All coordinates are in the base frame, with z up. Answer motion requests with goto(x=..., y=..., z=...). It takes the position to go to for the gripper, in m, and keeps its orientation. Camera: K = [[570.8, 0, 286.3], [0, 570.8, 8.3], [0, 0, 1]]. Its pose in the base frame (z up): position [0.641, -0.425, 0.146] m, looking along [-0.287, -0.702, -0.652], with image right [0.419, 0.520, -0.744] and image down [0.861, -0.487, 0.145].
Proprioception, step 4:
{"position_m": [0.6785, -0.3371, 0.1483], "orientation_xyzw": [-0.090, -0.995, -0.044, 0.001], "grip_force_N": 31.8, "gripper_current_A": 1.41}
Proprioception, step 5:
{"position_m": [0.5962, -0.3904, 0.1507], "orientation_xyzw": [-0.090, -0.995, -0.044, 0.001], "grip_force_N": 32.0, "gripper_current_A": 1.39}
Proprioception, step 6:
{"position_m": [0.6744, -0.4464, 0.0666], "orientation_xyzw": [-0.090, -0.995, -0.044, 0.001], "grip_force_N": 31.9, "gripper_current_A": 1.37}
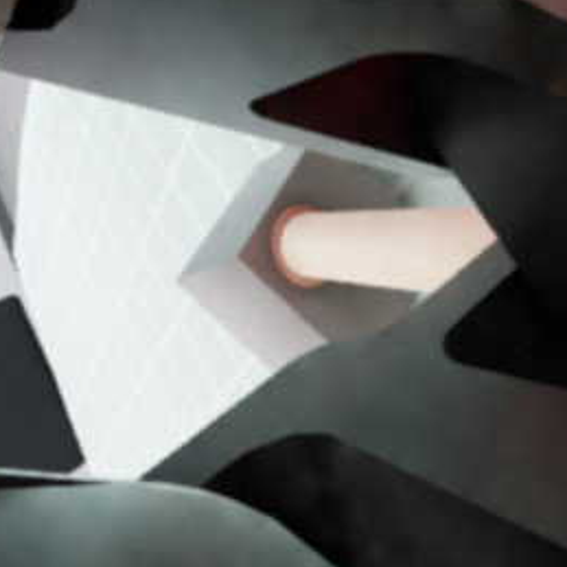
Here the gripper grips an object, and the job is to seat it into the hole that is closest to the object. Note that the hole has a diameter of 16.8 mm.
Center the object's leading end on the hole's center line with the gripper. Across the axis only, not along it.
goto(x=0.6753, y=-0.4464, z=0.0640)
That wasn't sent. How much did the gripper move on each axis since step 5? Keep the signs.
[0.0782, -0.0560, -0.0841]
